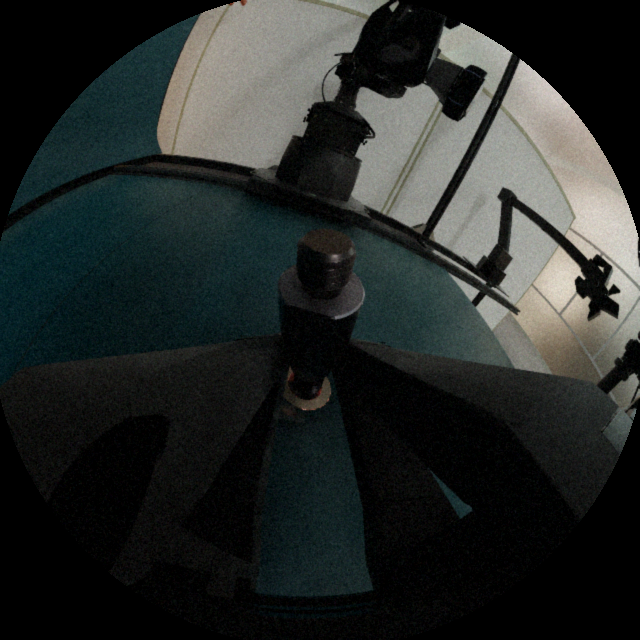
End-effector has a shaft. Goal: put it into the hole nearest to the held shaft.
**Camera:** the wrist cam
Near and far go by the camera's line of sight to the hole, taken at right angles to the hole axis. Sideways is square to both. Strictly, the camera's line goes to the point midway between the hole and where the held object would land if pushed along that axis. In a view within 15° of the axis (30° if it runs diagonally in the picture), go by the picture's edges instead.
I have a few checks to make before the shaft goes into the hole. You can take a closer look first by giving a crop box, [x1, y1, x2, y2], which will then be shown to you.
[240, 320, 350, 430]
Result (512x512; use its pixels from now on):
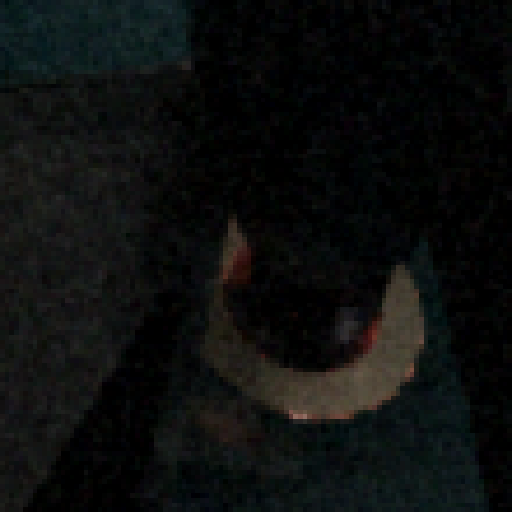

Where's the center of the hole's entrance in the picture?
(303, 299)

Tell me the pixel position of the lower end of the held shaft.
(319, 295)

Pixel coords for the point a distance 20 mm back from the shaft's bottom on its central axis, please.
(333, 191)

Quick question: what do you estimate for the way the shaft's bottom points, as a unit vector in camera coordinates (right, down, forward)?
[-0.10, 0.63, 0.77]

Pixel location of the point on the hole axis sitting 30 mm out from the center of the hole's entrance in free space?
(429, 101)

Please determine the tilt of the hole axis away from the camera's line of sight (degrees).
36

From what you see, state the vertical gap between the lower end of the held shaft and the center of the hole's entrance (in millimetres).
4.5

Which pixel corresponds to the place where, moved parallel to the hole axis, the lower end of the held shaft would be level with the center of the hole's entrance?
(303, 319)

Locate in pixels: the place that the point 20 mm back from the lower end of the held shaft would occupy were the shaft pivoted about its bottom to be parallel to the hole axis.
(403, 167)

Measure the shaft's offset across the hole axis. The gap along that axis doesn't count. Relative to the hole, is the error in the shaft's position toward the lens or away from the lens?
Toward the lens

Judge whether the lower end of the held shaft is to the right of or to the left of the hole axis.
right

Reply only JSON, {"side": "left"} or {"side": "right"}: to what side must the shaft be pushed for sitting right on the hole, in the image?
{"side": "left"}

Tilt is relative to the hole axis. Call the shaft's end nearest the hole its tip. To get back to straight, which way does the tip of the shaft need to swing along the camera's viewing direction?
Toward the camera

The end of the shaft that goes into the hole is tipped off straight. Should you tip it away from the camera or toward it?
toward

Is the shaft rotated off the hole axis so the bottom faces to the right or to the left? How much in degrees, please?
10 degrees right

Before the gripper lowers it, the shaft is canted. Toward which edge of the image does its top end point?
Left
